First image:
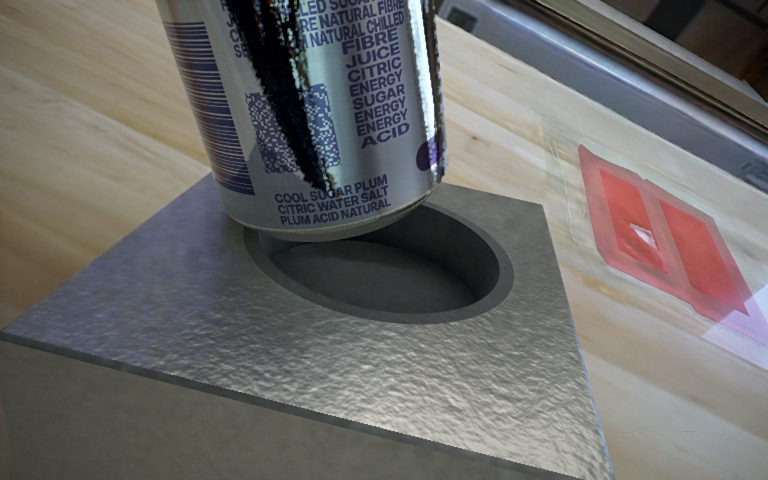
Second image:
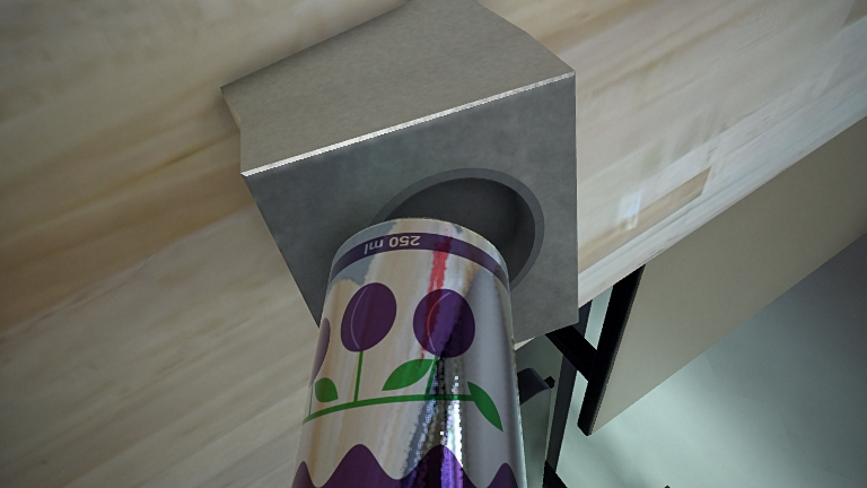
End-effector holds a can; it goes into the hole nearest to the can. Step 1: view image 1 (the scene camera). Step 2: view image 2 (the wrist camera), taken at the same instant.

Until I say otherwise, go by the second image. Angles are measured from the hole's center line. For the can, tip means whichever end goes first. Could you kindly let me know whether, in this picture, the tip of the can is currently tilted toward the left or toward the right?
The tip is tilted toward the right.
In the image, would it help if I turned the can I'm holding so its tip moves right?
No
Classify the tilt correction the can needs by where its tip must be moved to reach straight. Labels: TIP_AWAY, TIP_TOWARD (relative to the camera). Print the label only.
TIP_AWAY
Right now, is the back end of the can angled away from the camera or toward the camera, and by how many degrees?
Away from the camera, 4.0 degrees
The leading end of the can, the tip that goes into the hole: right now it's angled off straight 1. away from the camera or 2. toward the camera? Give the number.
2
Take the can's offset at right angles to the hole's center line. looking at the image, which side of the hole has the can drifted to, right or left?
left
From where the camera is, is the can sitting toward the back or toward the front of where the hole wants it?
front
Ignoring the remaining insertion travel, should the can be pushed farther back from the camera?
Yes.
